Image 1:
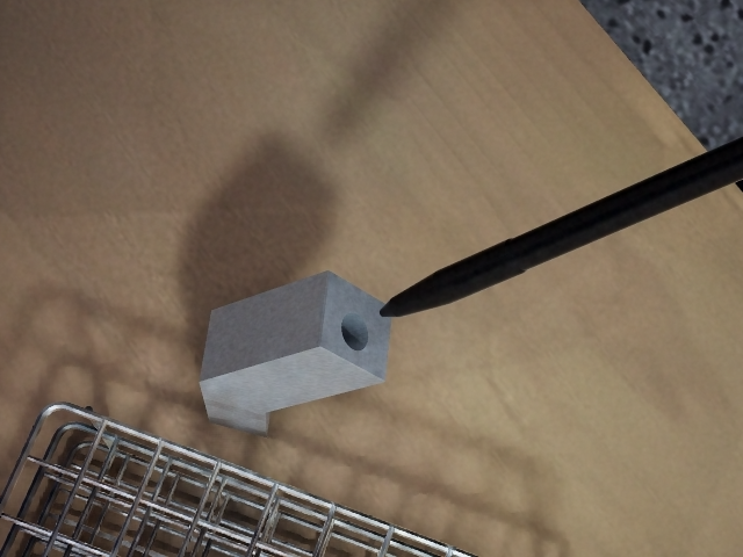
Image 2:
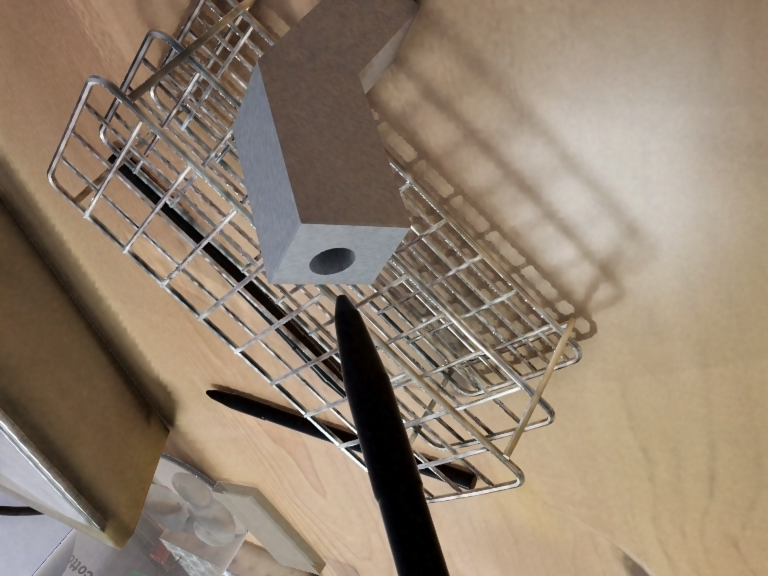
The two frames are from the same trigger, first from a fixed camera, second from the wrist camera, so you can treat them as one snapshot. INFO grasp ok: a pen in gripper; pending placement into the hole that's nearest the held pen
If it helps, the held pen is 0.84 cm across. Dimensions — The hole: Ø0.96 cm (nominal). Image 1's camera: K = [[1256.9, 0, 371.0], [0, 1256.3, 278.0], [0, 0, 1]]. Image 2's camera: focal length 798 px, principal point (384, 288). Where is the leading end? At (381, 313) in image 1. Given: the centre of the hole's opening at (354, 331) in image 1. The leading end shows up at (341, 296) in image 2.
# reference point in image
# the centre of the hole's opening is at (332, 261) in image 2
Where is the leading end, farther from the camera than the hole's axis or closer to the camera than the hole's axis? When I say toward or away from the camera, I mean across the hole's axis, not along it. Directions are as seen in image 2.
closer

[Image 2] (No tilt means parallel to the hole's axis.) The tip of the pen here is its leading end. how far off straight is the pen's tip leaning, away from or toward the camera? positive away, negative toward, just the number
+5°

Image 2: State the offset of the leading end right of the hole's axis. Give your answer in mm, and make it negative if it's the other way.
-0.3
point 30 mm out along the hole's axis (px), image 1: (450, 303)
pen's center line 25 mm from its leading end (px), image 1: (461, 279)
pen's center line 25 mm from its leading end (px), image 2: (373, 409)
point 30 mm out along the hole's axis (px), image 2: (370, 394)
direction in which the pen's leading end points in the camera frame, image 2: [-0.26, -0.79, 0.56]
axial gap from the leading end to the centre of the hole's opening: 9.7 mm
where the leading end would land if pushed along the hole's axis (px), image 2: (329, 255)
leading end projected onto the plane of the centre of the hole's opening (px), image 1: (351, 322)
